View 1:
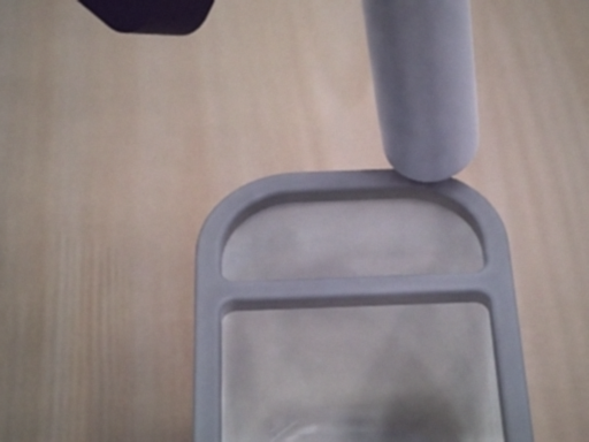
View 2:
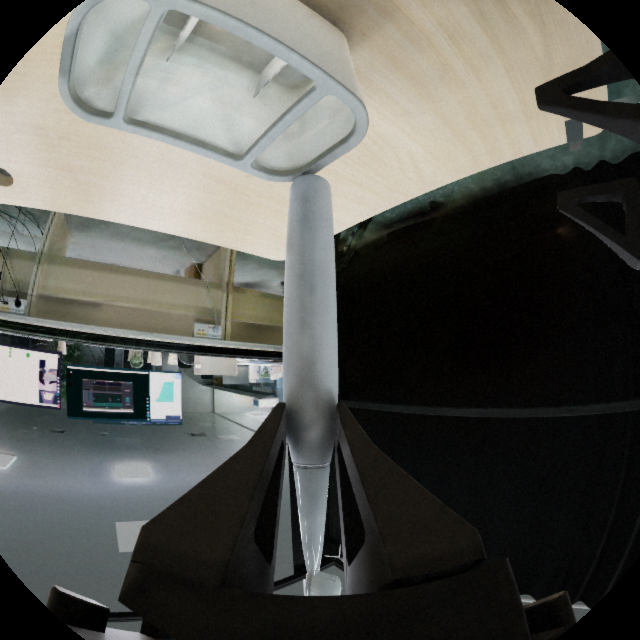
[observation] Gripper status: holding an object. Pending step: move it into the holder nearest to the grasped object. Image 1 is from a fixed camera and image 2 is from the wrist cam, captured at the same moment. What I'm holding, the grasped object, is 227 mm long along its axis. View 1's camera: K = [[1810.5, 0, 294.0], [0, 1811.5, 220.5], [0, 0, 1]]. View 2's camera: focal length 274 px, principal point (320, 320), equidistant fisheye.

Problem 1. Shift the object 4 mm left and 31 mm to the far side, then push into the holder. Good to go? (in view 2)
Not yet. That move goes the wrong way. Swing the object's tail end 7° to the far side, pivoting on its leading end. Move the object 4 mm left and 31 mm to the near side. Then slide it straight in.

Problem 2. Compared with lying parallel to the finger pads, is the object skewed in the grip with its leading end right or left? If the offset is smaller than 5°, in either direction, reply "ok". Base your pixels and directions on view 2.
ok
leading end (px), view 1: (430, 145)
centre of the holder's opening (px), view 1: (351, 230)
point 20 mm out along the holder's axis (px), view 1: (350, 178)
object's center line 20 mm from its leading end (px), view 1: (425, 96)
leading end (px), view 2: (310, 187)
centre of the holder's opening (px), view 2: (304, 145)
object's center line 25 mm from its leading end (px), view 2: (310, 219)
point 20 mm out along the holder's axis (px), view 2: (303, 173)
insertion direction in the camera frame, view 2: [-0.01, -0.98, 0.18]
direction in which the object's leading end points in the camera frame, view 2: [-0.01, -0.95, 0.31]
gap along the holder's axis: 5 mm
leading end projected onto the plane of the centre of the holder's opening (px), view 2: (310, 181)
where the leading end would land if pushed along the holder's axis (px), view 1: (430, 158)
